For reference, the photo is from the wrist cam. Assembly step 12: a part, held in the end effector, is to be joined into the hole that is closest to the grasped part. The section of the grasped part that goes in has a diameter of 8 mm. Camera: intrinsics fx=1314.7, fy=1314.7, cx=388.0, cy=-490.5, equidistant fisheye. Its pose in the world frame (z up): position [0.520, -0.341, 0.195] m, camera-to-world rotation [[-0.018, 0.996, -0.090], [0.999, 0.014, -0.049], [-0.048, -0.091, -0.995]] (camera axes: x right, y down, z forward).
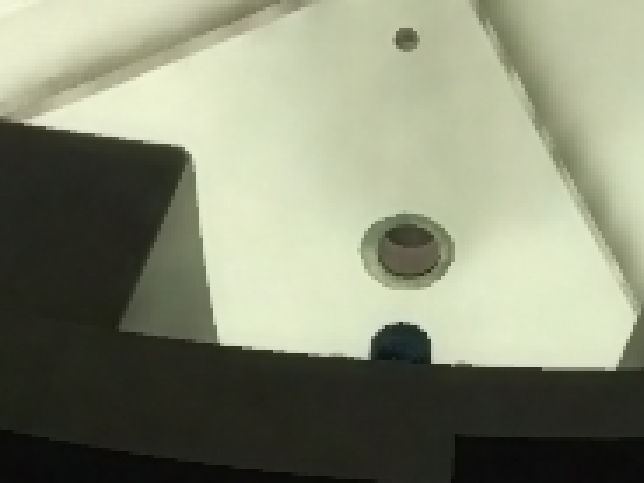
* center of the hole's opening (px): [408, 251]
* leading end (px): [400, 346]
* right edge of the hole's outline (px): [440, 253]
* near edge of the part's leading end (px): [402, 320]
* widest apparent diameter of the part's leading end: 61 px
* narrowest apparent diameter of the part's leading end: 51 px
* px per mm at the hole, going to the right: 7.2
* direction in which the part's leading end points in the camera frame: [0.04, 0.16, 0.99]
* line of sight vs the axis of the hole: 27.2 degrees
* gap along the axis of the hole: 14.3 mm
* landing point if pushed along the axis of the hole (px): [404, 296]
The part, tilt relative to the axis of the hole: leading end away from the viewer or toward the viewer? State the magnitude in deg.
Can't tell exactly from this view: somewhere between 20.0 degrees toward and 13.0 degrees away. A closer look or another angle would help.
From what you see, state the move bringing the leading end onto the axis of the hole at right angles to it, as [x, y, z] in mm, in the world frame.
[-7.6, 0.3, 0.0]
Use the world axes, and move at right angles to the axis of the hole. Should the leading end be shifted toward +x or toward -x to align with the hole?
-x
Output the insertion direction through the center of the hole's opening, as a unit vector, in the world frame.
[0.00, 0.00, -1.00]
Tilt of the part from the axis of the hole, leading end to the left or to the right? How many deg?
Hard to tell from this view: probably between 13.0 degrees left and 19.0 degrees right. A closer look or another angle would help.
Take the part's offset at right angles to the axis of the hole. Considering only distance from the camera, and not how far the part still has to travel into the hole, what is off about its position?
It is too far from the camera
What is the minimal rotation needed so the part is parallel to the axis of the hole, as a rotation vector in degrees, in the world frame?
[1, 4, 0]
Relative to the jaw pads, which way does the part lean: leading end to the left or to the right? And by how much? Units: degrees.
Unclear from this view: somewhere between 17.0 degrees left and 14.0 degrees right. A closer look or another angle would help.
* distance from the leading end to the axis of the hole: 7.6 mm
